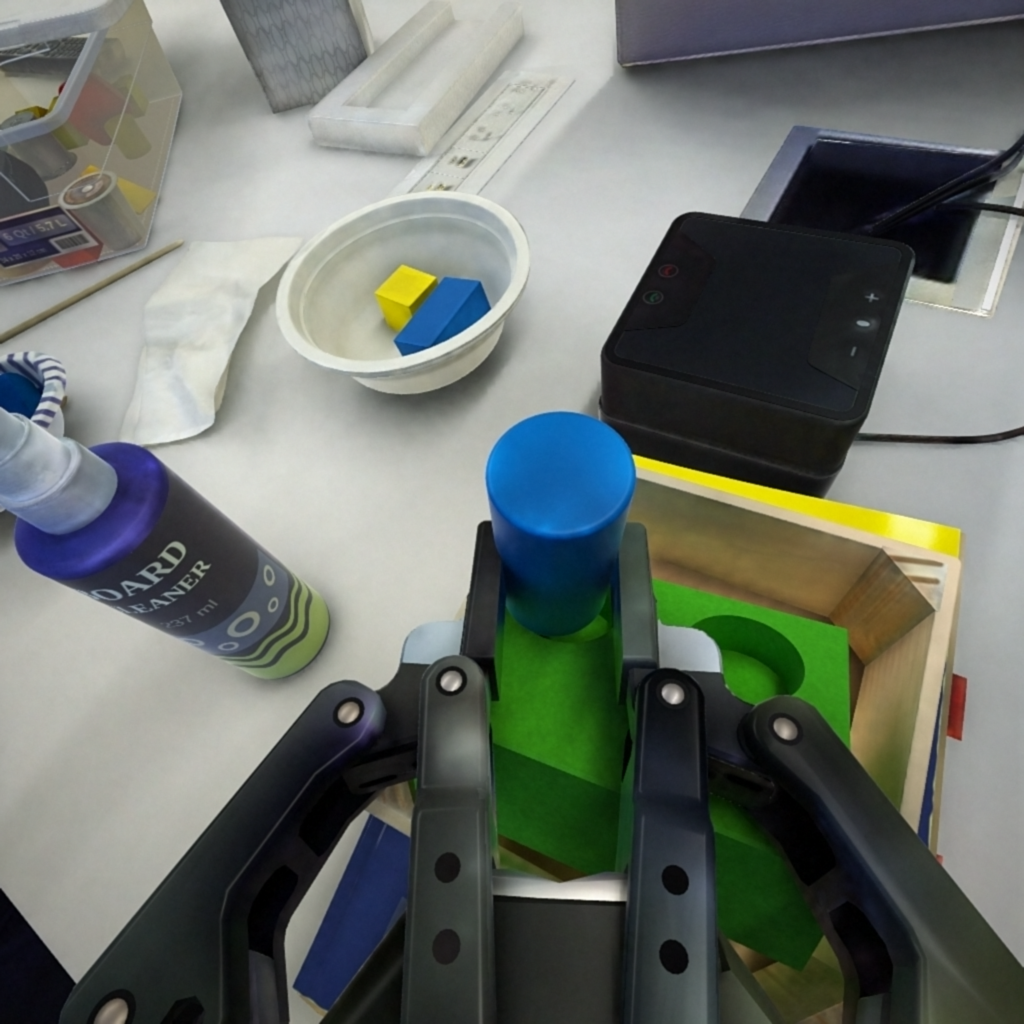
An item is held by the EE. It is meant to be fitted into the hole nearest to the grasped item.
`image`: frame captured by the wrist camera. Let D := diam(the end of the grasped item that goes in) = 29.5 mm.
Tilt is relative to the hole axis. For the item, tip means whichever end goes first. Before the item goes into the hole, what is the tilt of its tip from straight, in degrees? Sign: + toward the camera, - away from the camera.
-28°

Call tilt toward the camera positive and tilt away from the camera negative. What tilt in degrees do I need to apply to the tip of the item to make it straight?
+28°

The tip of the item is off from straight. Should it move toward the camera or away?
toward

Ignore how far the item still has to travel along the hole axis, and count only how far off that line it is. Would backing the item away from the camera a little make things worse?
No

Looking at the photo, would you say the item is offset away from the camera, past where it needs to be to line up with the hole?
No

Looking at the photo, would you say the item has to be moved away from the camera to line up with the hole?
Yes

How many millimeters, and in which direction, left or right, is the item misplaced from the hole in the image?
4.1 mm, left
